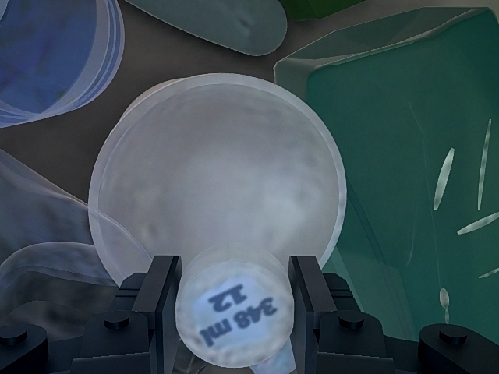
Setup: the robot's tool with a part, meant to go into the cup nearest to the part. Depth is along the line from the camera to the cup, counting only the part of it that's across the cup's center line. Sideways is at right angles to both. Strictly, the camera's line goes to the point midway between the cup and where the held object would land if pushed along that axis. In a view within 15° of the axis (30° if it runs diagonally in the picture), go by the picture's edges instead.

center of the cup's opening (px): (224, 207)
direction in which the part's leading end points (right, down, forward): [-0.03, -0.27, 0.96]
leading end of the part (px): (234, 292)
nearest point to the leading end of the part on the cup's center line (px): (233, 221)

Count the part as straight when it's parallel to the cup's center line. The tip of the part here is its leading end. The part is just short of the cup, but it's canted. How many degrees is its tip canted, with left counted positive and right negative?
-11°

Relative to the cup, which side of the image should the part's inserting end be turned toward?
Left
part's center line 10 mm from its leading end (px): (235, 310)
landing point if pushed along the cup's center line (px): (225, 273)

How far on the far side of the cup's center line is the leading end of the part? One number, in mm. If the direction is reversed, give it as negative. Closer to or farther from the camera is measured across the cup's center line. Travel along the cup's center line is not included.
18.5

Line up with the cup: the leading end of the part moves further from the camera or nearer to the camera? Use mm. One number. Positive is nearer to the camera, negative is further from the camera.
18.5
